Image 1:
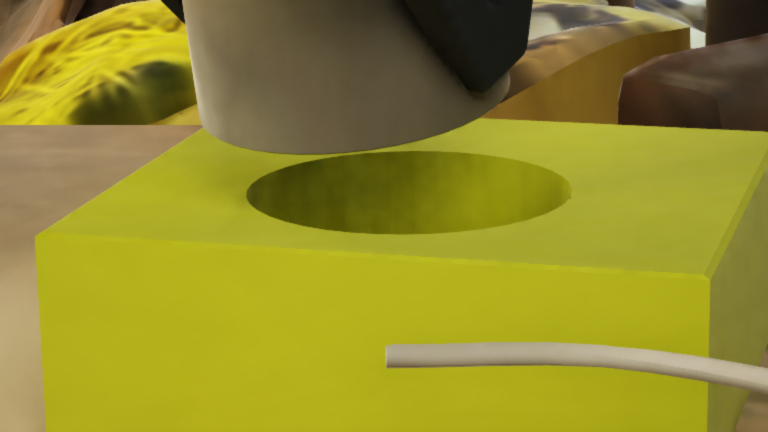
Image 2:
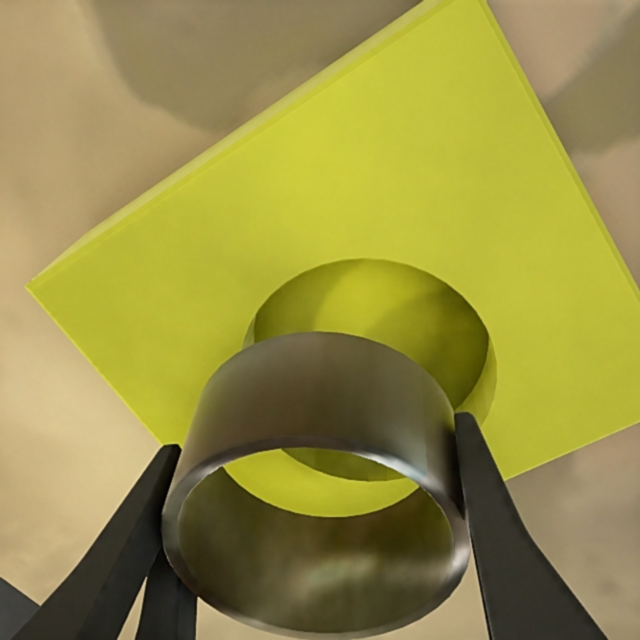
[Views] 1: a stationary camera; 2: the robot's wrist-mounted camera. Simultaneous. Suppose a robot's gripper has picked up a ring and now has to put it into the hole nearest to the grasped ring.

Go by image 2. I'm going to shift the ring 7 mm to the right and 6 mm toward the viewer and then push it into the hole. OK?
Not yet. Swing the ring's rear end 2° to the left and 8° toward the viewer, pivoting on its leading end. Then make that move, and slide it straight in.
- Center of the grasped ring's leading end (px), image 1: (354, 99)
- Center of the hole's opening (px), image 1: (408, 189)
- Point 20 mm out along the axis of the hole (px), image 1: (407, 80)
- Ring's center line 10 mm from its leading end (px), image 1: (348, 46)
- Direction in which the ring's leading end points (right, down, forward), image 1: [0.11, 0.92, 0.37]
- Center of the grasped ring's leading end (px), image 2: (324, 437)
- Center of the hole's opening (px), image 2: (366, 378)
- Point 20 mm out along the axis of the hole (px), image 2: (361, 427)
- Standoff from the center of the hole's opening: 16 mm
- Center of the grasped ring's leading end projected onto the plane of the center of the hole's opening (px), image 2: (331, 397)
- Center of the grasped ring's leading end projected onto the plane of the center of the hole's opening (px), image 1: (356, 187)
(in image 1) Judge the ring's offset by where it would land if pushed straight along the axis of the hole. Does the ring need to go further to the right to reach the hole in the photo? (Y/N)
Y
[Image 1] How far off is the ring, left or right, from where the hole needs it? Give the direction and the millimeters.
9 mm left
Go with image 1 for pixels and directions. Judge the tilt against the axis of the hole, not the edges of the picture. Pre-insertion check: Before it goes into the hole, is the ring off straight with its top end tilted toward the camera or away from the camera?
Its top end is tilted 7° toward the camera.
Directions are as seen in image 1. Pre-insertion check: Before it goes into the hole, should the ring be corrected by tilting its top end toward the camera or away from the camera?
Its top end should be tilted 7° away from the camera.
